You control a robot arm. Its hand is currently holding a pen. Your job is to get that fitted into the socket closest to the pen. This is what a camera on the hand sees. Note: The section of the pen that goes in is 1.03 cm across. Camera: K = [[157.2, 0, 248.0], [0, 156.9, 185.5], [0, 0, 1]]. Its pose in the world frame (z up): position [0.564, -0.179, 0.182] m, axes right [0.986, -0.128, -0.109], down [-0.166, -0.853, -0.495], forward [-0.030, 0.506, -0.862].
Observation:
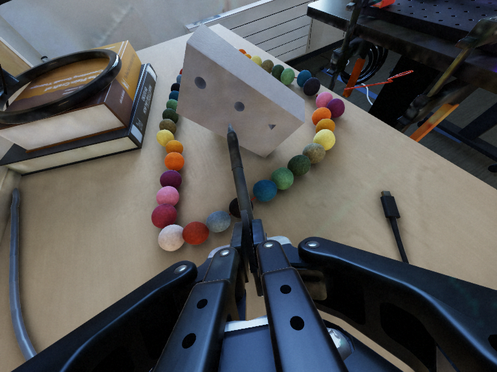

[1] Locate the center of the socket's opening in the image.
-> [239, 106]

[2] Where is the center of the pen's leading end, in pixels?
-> [229, 124]

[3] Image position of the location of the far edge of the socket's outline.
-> [237, 111]

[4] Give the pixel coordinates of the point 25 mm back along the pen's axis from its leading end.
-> [233, 145]

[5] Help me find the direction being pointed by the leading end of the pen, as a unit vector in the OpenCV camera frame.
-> [-0.19, -0.92, 0.34]

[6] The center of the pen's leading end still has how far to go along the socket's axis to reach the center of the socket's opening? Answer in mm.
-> 28 mm

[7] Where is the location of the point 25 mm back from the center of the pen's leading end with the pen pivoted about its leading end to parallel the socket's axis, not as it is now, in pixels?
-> [223, 142]

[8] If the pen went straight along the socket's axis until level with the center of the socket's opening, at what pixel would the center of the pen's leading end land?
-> [235, 106]

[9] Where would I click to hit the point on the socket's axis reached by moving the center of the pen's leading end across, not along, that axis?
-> [234, 124]

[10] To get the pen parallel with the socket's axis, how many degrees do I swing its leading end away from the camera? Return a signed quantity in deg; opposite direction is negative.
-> +2

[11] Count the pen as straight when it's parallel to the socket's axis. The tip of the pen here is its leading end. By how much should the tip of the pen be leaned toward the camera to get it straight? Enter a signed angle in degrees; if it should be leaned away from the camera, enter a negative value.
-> -2°

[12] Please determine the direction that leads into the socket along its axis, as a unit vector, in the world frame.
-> [0.28, 0.96, 0.00]

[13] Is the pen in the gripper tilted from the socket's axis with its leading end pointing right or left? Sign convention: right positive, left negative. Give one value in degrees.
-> -22

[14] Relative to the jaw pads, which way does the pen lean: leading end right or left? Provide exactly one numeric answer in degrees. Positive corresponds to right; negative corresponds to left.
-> -1

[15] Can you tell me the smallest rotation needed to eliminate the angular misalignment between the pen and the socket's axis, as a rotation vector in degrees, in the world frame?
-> [-11, 3, -19]

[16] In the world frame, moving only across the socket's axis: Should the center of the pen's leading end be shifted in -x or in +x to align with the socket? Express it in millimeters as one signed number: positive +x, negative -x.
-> +4

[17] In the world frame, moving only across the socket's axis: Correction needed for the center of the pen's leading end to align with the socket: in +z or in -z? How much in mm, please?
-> 0 mm
